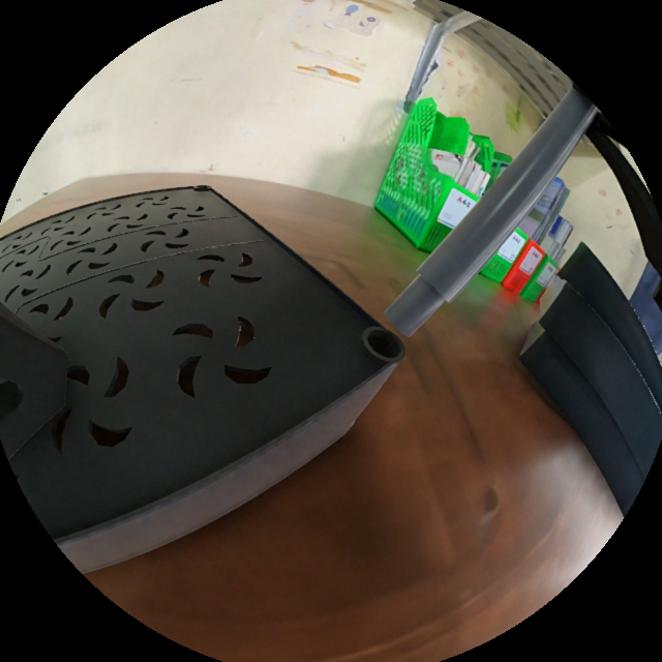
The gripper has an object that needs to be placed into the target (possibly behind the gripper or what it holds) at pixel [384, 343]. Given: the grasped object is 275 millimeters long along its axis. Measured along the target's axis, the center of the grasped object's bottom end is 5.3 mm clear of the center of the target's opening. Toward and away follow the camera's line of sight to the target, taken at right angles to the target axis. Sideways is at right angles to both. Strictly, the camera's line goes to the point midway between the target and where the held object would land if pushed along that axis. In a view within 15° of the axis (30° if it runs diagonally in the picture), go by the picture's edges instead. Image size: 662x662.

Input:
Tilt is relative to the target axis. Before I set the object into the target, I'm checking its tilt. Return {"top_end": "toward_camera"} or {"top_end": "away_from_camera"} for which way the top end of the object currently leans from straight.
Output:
{"top_end": "away_from_camera"}
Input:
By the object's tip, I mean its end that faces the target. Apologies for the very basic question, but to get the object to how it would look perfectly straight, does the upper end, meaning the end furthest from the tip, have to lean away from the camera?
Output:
No
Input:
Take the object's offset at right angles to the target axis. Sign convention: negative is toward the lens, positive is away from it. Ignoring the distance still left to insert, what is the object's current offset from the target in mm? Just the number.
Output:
6.8
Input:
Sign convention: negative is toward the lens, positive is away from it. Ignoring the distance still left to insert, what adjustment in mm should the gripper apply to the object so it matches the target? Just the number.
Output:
-6.8
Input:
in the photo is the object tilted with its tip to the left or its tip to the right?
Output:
left
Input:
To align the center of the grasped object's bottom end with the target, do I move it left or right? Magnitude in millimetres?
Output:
Left, 0.2 mm
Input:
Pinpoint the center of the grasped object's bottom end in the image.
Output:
(397, 323)
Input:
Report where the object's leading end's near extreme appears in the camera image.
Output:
(396, 328)
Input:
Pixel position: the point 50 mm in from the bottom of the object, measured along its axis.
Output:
(491, 221)
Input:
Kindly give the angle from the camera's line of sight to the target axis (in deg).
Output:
53°
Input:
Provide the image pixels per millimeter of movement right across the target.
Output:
2.9
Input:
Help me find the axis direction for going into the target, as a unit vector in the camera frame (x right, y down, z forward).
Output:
[-0.30, 0.71, 0.64]
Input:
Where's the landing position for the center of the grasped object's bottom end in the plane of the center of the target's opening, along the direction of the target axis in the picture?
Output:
(390, 334)
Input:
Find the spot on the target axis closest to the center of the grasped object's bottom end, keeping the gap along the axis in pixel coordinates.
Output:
(391, 332)
